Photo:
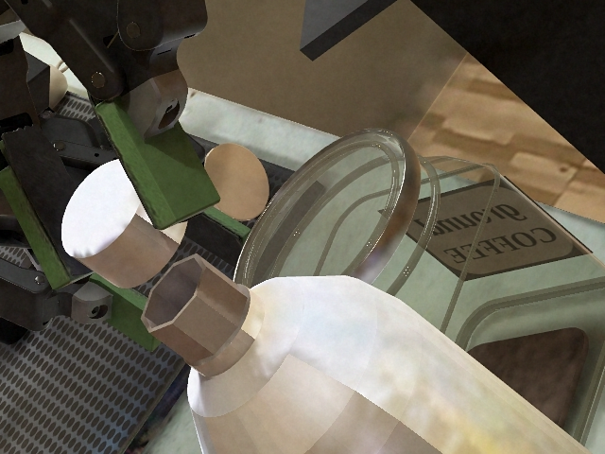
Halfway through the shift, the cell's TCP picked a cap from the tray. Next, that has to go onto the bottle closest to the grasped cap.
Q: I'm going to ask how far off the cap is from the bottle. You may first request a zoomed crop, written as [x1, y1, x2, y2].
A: [50, 130, 310, 390]
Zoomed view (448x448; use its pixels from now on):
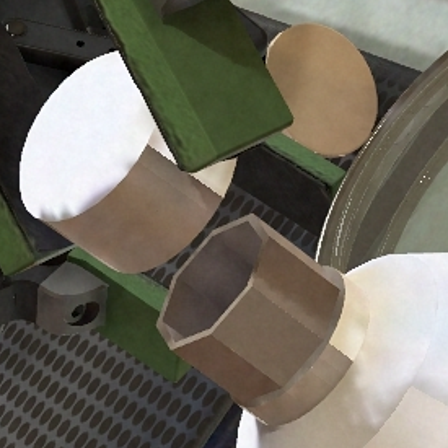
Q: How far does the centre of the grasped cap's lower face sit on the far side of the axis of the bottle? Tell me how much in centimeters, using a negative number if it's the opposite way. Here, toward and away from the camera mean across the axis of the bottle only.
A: +0.39
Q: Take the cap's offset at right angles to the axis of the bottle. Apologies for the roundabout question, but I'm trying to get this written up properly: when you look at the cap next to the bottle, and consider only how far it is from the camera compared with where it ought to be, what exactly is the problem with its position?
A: It's too far from the camera
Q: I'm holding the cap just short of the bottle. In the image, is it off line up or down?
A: up
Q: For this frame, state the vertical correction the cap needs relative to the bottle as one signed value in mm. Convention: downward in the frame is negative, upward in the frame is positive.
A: -8.1 mm
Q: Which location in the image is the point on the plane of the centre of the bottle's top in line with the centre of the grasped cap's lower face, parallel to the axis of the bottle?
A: [231, 237]
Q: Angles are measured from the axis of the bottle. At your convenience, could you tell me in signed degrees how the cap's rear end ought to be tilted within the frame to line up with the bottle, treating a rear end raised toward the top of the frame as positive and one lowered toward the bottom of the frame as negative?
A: +2°
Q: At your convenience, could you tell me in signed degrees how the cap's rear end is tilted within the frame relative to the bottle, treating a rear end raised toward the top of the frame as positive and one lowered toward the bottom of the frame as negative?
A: -2°
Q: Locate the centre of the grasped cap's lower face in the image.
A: [166, 187]
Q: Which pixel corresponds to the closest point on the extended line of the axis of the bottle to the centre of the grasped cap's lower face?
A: [145, 231]
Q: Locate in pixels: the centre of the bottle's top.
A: [211, 280]
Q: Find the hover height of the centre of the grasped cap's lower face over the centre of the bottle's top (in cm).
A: 1.52
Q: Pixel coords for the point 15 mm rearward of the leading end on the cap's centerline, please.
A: [104, 144]
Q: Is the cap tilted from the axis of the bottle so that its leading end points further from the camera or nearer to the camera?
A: further
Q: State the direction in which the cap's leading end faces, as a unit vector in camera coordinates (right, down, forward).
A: [0.64, 0.49, 0.59]
